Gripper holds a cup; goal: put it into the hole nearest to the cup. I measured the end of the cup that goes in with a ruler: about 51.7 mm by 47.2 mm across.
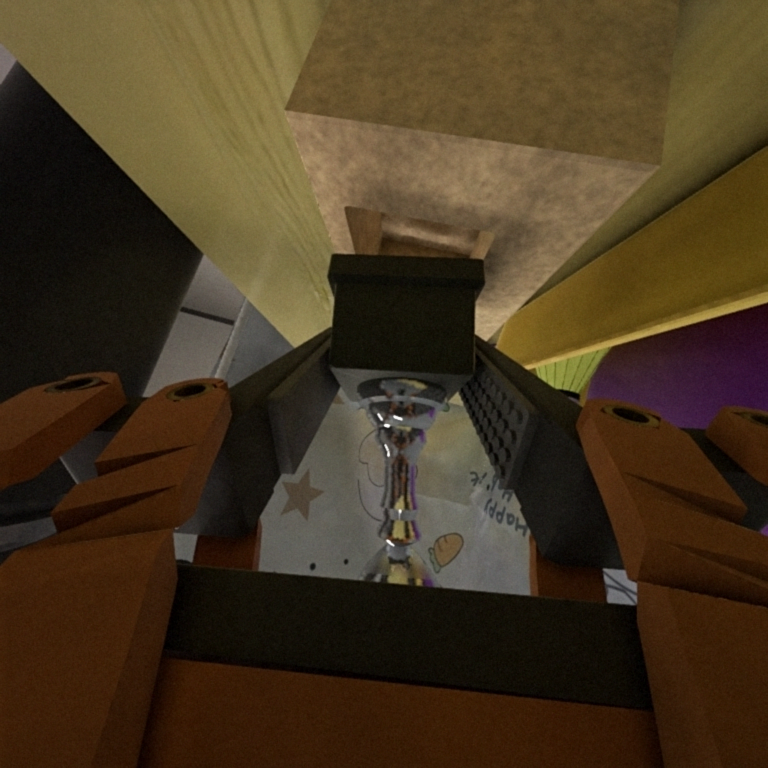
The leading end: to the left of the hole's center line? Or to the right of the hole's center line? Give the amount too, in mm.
Left, 0.1 mm

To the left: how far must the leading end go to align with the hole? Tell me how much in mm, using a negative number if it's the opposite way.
-0.1

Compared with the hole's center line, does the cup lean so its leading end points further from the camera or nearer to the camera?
Further

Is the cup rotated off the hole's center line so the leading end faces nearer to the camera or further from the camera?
Further

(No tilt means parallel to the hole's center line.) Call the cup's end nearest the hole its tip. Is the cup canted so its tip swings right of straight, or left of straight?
Left

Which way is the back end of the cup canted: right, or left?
It's canted right.

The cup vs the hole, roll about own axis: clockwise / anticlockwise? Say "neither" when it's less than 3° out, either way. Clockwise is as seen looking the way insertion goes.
neither

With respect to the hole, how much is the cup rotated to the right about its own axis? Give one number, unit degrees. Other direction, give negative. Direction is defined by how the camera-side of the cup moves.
1

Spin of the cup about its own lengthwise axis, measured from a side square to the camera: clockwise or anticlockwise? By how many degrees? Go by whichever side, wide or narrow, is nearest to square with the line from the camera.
Clockwise, 1°
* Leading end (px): (402, 307)
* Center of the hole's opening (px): (412, 272)
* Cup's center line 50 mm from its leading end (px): (395, 434)
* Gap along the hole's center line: 16.2 mm
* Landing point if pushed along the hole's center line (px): (412, 272)
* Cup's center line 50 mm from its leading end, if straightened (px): (367, 430)
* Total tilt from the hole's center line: 14°
